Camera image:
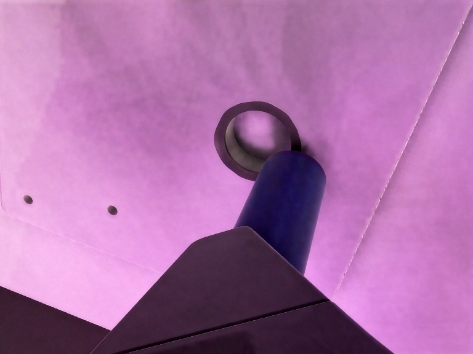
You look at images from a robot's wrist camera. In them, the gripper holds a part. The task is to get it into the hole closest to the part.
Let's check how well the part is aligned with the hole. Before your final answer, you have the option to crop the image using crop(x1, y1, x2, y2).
crop(160, 60, 390, 290)
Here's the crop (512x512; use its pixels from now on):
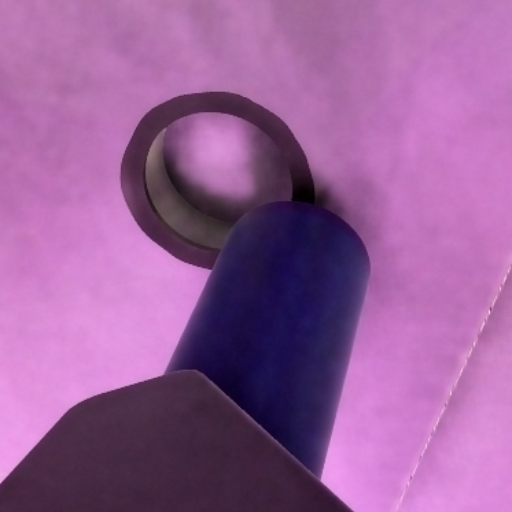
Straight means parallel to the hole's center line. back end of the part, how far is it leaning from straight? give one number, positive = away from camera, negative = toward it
+6°
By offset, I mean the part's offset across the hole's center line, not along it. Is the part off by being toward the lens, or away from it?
Away from the lens, 2.3 mm.
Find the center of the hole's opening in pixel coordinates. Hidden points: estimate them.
(216, 184)
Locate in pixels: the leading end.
(296, 262)
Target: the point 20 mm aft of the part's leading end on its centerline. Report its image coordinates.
(255, 380)
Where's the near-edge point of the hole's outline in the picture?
(244, 119)
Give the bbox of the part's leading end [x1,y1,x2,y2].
[225, 198, 370, 321]
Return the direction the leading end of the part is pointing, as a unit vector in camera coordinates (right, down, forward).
[0.29, -0.55, 0.78]
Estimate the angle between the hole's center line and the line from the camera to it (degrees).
28 degrees
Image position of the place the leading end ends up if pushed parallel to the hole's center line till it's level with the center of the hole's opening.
(303, 244)
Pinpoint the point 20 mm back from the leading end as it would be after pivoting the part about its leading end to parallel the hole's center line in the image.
(260, 363)
